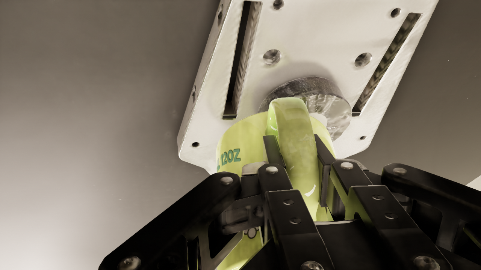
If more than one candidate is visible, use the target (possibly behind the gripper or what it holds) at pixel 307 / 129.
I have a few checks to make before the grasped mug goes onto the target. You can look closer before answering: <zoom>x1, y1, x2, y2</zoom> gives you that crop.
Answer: <zoom>130, 20, 380, 270</zoom>
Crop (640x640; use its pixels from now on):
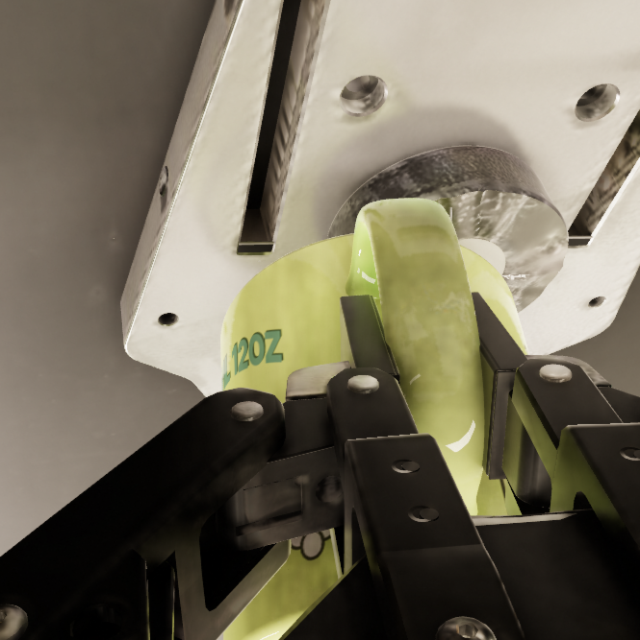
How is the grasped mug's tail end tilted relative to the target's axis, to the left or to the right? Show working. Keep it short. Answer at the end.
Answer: Leading end at [366, 334]
10 mm back along its center line: [370, 361]
If it were straight, that would be at [375, 362]
The difference has a component of 4.1 px to the left
At about 3.49 px/mm, that's 4.1 / 3.49 = 1.2 mm
Its tail end leans asin(1.2 / 10) = 7° that way, so its leading end points to the right
=> left
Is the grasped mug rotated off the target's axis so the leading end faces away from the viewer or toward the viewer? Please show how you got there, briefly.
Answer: If it were straight, the grasped mug would be seen about 55° from end-on
It's seen about 51° from end-on
Its tail end leans 55 - 51 = 4° toward the viewer, so its leading end points away from the viewer
=> away
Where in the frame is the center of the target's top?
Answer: [454, 279]
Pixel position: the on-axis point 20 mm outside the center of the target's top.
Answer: [476, 331]
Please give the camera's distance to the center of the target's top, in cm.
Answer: 25.3 cm
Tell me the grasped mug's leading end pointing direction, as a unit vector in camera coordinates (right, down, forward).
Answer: [-0.05, -0.74, 0.67]
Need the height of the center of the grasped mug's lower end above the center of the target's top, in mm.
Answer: 11.3
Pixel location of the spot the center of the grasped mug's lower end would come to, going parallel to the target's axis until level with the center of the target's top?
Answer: [357, 305]
